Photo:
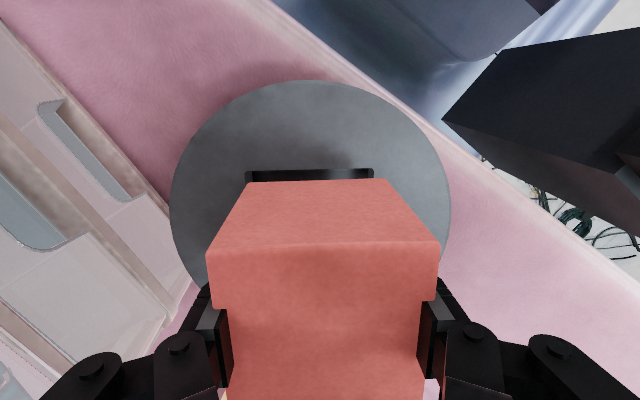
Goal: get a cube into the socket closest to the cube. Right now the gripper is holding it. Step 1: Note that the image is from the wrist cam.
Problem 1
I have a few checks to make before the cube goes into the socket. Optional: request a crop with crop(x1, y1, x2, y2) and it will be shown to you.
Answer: crop(200, 110, 490, 400)
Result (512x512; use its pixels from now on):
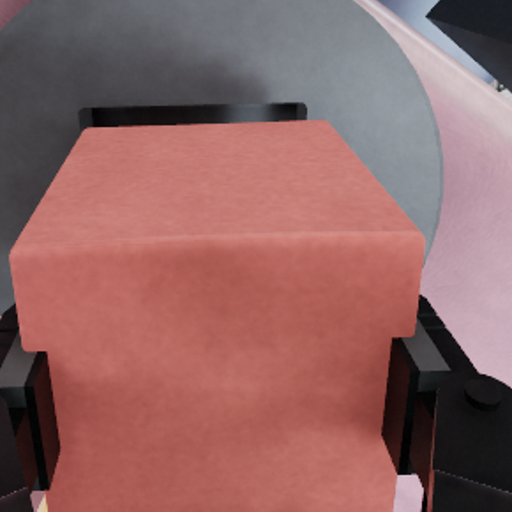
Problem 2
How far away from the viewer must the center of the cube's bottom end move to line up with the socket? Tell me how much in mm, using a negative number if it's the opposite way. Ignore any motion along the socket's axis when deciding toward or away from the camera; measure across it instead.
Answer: 5.0
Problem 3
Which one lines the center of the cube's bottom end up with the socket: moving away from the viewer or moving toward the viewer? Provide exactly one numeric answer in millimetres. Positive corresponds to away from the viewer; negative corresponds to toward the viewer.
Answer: 5.0
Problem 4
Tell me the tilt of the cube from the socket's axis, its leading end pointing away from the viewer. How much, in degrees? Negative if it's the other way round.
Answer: 1.1
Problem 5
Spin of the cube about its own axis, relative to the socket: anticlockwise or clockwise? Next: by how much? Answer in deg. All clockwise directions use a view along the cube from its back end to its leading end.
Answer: Anticlockwise, 0.1 deg
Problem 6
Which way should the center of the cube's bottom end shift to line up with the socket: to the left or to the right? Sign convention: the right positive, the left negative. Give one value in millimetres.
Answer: -4.5
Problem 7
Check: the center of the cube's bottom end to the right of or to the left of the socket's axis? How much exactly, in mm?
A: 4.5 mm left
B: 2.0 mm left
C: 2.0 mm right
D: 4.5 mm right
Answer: D
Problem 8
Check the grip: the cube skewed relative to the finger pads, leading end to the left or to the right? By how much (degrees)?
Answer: Left, 0.2 deg
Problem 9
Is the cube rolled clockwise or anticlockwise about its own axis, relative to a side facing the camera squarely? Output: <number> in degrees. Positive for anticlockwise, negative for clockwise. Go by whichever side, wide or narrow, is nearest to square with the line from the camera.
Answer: -2.3
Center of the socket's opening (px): [195, 210]
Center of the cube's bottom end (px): [209, 234]
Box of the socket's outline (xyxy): [76, 102, 307, 305]
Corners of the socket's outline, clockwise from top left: [76, 107], [307, 102], [299, 301], [98, 305]
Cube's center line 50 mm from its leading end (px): [216, 341]
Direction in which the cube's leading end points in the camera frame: [-0.04, -0.34, 0.94]
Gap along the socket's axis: 26.4 mm
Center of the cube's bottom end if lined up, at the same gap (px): [193, 249]
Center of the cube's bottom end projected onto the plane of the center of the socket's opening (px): [209, 198]
